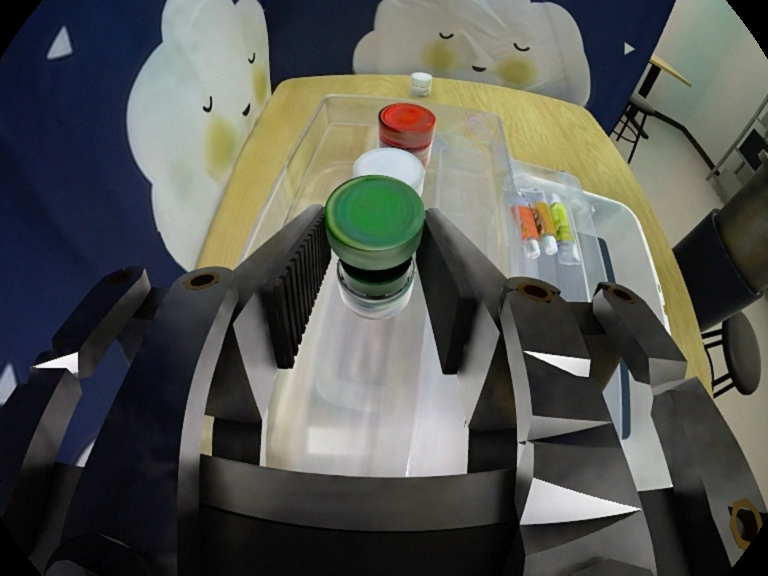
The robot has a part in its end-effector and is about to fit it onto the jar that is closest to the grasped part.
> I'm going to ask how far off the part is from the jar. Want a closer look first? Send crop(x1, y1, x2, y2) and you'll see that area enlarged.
crop(280, 170, 420, 310)
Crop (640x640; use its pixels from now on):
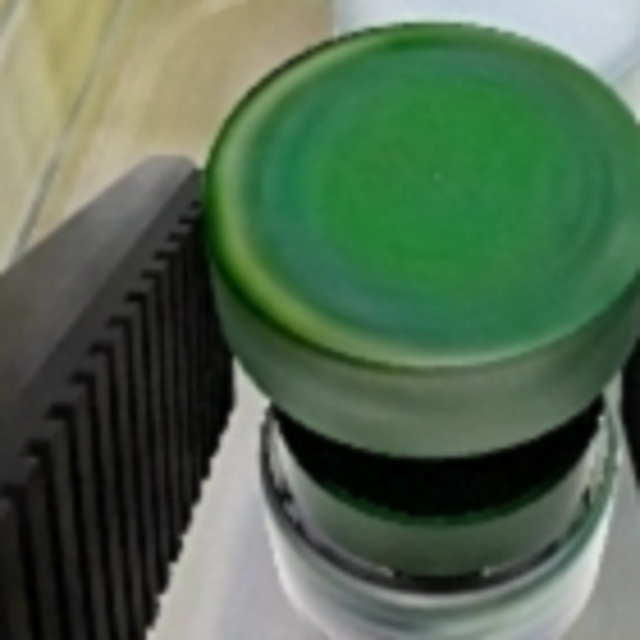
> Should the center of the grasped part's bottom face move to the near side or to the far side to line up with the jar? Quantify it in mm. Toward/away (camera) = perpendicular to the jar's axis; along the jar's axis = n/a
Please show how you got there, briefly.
Leading end at (431, 272), jar at (437, 379)
Gap along the axis ≈ 11.1 mm
Pushed straight on, it lands at (432, 352)
Its miss has a component of 26.4 px to the far side
Scale that way ≈ 9.89 px/mm
Offset = 26.4 / 9.89 = 2.7 mm
Answer: Near side, 2.7 mm
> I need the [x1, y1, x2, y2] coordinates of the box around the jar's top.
[270, 248, 604, 528]
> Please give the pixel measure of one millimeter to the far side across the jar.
10.0
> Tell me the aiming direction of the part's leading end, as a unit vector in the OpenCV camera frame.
[-0.03, 0.44, 0.90]
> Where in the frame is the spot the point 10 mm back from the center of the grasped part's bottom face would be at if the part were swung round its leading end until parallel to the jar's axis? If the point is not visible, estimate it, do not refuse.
(431, 188)
